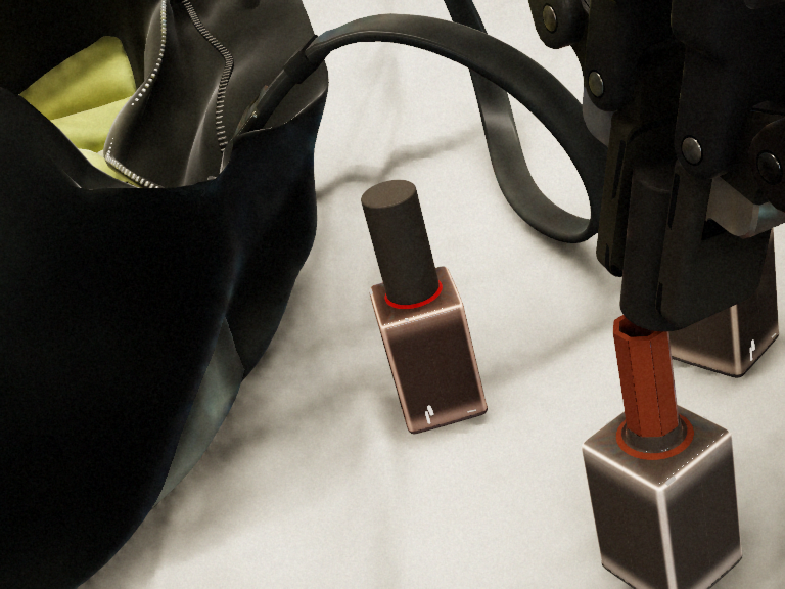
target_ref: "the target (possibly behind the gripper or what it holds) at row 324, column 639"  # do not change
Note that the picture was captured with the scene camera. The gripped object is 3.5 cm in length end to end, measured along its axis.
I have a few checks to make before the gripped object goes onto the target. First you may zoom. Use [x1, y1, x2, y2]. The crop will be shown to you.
[570, 250, 730, 410]
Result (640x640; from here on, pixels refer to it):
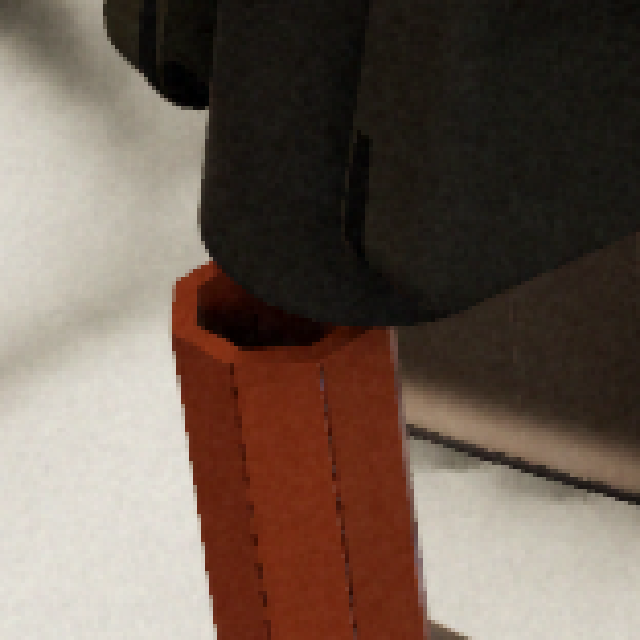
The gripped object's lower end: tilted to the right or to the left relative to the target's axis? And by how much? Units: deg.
11 degrees left
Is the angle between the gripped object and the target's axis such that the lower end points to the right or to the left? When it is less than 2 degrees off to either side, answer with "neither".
left
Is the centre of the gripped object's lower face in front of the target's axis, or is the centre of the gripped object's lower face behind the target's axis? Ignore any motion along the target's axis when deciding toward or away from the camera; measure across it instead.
in front
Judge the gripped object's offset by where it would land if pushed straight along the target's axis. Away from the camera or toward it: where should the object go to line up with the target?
Away from it
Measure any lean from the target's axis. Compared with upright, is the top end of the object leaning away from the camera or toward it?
toward
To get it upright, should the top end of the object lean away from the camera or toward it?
away
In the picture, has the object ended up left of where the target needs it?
No
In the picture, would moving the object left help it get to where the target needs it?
Yes
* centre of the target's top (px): (279, 300)
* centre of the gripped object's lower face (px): (356, 232)
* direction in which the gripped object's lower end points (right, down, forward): [0.05, 0.79, 0.61]
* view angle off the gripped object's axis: 52 degrees
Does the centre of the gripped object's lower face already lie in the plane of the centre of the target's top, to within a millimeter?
no
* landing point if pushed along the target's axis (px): (371, 355)
